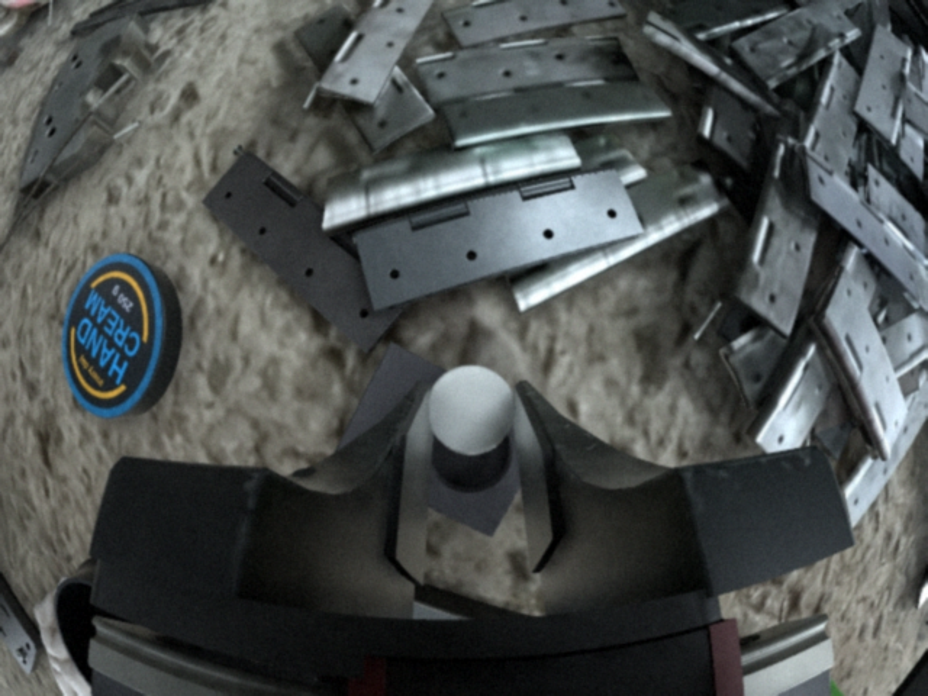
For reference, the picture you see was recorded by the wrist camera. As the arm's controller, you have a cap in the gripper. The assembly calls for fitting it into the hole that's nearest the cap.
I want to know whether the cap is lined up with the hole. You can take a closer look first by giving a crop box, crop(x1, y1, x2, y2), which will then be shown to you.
crop(300, 260, 610, 570)
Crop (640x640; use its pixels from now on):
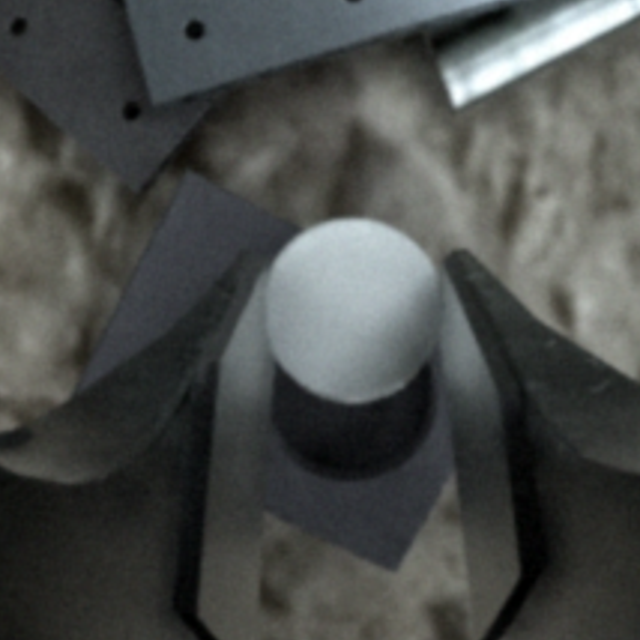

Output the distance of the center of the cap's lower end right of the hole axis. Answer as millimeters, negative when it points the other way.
0

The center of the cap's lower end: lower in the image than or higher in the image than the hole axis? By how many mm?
15 mm higher

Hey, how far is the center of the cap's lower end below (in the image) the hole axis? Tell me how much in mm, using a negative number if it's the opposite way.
-15

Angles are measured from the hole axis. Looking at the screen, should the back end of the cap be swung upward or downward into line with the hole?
downward

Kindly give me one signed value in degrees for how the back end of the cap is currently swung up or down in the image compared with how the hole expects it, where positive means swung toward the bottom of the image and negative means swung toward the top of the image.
-12°

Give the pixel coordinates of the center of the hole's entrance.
[350, 396]

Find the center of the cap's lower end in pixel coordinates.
[352, 319]

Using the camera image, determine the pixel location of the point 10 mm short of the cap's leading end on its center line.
[352, 310]

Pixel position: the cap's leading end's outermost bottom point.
[352, 403]

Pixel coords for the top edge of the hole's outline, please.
[350, 308]

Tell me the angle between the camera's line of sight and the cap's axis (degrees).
8

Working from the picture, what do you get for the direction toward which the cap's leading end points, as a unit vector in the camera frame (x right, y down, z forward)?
[0.03, 0.30, 0.95]

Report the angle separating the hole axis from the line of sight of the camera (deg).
9

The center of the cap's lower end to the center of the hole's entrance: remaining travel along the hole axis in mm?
Unclear when looking along the axis: probably 0 to 11 mm. A look from the side would settle it.

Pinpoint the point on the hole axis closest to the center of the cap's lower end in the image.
[350, 401]

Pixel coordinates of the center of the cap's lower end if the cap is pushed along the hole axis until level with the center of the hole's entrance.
[352, 317]
